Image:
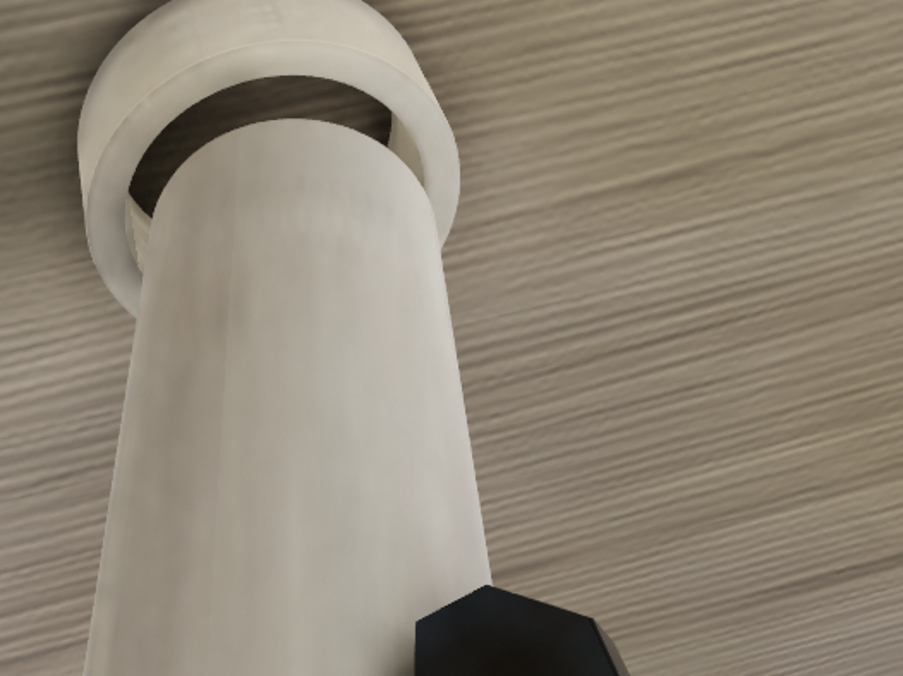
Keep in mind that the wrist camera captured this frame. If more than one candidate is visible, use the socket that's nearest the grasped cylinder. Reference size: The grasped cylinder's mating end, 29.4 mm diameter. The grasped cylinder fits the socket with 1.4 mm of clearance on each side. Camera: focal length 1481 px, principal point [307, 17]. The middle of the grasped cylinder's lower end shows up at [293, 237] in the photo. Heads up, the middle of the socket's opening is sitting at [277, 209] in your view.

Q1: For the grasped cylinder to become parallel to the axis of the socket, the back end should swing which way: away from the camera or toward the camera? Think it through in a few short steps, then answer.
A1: If it were straight, the grasped cylinder would be seen about 38° from end-on
It's seen about 34° from end-on
Its back end leans 38 - 34 = 4° toward the camera, so its leading end points away from the camera
So: away
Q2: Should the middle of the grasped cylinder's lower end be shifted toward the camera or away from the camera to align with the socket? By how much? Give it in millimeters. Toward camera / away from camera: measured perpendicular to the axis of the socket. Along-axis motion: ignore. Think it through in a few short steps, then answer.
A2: Leading end at [293, 237], socket at [277, 209]
Gap along the axis ≈ 7.4 mm
Pushed straight in, it lands at [281, 197]
Its miss has a component of 10.4 px toward the camera
Scale that way ≈ 7.51 px/mm
Offset = 10.4 / 7.51 = 1.4 mm
So: away, 1.4 mm
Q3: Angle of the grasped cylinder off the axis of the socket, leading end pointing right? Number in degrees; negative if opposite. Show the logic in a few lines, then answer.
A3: Leading end at [293, 237]
50 mm back along its center line: [295, 631]
If it were straight, that would be at [416, 639]
The difference has a component of 113.1 px left
At about 13.69 px/mm, that's 113.1 / 13.69 = 8.3 mm
Its back end leans asin(8.3 / 50) = 10° that way, so its leading end points right
So: 10
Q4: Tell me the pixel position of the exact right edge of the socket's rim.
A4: [423, 163]
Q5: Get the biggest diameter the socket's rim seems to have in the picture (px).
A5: 305 px
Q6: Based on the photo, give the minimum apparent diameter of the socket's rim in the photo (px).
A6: 245 px
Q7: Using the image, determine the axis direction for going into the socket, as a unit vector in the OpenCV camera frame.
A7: [-0.19, -0.46, 0.86]
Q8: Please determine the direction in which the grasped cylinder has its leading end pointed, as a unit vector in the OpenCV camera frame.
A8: [-0.01, -0.44, 0.90]
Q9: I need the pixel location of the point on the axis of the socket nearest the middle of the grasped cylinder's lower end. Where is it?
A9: [289, 250]
